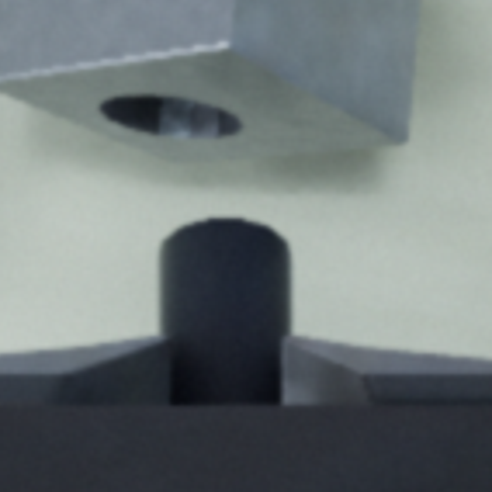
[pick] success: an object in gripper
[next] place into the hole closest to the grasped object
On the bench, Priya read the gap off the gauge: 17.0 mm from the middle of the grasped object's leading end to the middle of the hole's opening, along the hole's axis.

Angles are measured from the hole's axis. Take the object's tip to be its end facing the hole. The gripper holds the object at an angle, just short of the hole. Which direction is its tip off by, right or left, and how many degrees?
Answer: Left, 5 degrees
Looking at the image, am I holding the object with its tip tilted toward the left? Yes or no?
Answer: Yes
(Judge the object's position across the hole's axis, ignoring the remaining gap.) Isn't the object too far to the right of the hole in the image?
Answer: Yes
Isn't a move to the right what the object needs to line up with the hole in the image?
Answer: No
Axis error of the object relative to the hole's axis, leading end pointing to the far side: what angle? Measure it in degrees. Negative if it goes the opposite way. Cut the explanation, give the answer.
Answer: +24
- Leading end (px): x=224, y=255
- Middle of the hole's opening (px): x=171, y=118
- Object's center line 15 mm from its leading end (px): x=225, y=351
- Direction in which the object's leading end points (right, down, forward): [-0.05, -0.84, 0.54]
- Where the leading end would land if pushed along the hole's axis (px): x=237, y=134
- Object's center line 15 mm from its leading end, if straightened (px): x=212, y=364
